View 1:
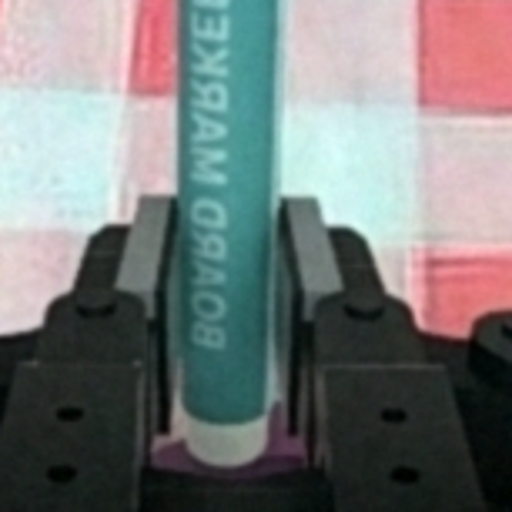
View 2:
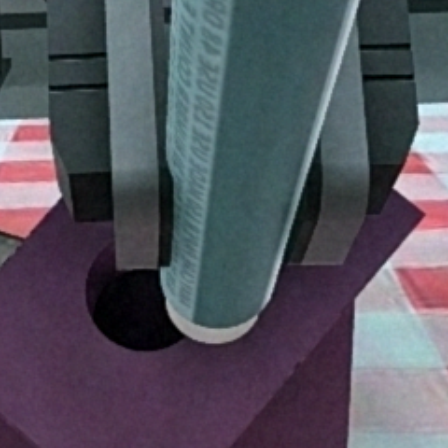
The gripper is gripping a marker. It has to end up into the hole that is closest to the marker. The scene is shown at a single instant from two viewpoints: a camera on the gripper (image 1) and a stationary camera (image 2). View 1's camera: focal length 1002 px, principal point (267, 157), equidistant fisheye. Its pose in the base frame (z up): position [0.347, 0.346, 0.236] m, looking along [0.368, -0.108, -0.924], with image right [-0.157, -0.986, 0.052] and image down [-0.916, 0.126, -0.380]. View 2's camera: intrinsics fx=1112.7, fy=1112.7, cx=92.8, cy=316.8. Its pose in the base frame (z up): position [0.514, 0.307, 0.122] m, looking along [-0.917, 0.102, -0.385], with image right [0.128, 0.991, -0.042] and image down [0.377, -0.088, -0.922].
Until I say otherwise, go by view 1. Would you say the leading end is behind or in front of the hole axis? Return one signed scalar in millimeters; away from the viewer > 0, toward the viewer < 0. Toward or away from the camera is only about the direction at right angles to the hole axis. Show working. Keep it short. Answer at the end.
Leading end at (226, 445), hole at (283, 476)
Gap along the axis ≈ 4.9 mm
Pushed straight in, it lands at (226, 470)
Its miss has a component of 5.0 px away from the viewer
Scale that way ≈ 2.41 px/mm
Offset = 5.0 / 2.41 = 2.1 mm
Answer: +2.1

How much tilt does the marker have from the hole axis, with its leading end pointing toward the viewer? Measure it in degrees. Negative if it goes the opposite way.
-13

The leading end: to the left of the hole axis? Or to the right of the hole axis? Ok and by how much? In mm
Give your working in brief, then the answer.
Leading end at (226, 445), hole at (283, 476)
Gap along the axis ≈ 4.9 mm
Pushed straight in, it lands at (226, 470)
Its miss has a component of 57.1 px to the left
Scale that way ≈ 5.74 px/mm
Offset = 57.1 / 5.74 = 9.9 mm
Answer: 9.9 mm left

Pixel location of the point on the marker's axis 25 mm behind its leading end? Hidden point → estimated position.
(227, 322)

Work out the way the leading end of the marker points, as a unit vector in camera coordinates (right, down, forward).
[-0.03, 0.94, 0.35]

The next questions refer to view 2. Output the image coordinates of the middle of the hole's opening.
(145, 291)

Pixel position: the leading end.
(212, 301)

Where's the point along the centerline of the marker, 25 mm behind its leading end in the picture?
(224, 230)

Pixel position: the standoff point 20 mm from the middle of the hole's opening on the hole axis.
(146, 270)

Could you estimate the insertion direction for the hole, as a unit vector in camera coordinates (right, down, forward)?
[0.04, 0.12, 0.99]

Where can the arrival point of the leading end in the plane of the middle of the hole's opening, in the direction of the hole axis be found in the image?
(210, 305)
